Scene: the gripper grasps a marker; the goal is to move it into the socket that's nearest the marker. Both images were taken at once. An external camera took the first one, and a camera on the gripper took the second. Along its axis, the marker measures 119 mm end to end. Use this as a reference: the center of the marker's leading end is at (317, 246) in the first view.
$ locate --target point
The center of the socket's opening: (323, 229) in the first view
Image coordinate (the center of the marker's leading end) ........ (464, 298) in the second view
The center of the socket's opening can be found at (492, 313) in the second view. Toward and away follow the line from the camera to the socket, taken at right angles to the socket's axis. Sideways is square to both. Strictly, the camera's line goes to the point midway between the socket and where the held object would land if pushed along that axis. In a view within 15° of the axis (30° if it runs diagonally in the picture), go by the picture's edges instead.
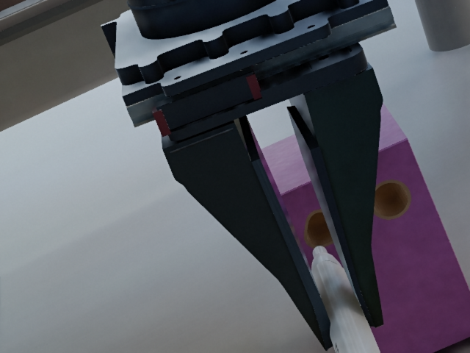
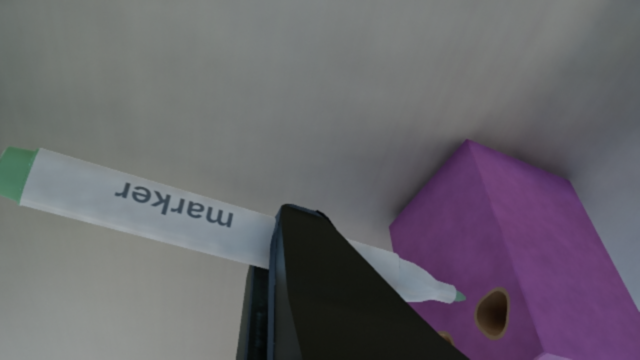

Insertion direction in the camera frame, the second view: [0.89, 0.30, 0.35]
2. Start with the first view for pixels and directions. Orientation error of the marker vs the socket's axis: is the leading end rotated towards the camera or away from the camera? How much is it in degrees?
Away, 0.2°
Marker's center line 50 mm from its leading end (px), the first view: (341, 310)
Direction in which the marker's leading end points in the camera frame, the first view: [-0.09, -0.35, 0.93]
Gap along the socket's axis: 13.7 mm
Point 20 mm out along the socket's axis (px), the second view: (437, 297)
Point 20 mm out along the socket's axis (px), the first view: (331, 251)
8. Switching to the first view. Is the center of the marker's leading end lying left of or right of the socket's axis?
Left
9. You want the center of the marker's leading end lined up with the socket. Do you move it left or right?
Right
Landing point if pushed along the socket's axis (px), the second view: (502, 309)
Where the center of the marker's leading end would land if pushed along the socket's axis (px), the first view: (311, 231)
